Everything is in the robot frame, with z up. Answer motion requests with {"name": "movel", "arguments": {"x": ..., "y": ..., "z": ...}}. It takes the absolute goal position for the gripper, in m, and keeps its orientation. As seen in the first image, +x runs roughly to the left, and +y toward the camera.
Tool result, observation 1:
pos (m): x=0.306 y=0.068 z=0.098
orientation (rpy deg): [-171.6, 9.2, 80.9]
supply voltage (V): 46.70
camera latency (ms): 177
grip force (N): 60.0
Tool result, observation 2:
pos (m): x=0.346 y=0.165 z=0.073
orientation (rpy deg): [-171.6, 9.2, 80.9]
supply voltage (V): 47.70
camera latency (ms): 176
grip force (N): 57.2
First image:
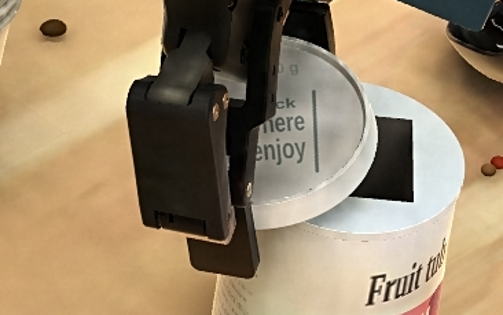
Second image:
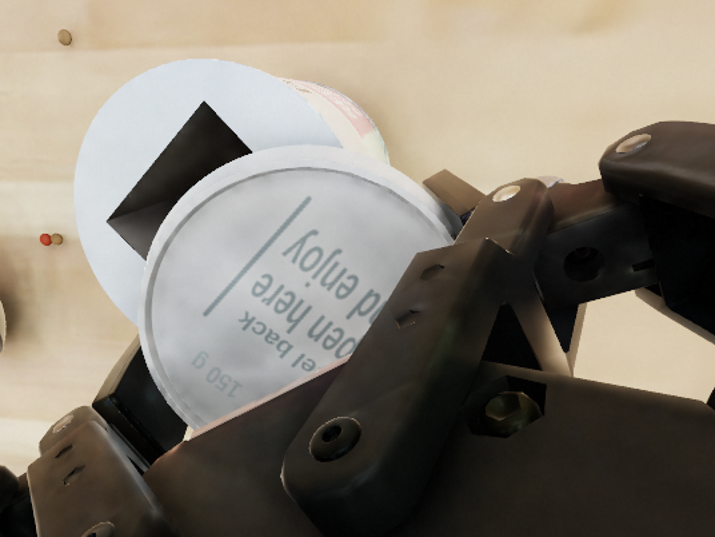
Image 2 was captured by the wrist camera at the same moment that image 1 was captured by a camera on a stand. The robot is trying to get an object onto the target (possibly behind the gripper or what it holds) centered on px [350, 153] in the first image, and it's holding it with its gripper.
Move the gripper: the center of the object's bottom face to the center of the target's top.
{"name": "movel", "arguments": {"x": 0.315, "y": 0.157, "z": 0.066}}

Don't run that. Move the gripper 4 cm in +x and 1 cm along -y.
{"name": "movel", "arguments": {"x": 0.386, "y": 0.155, "z": 0.073}}

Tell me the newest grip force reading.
57.2 N
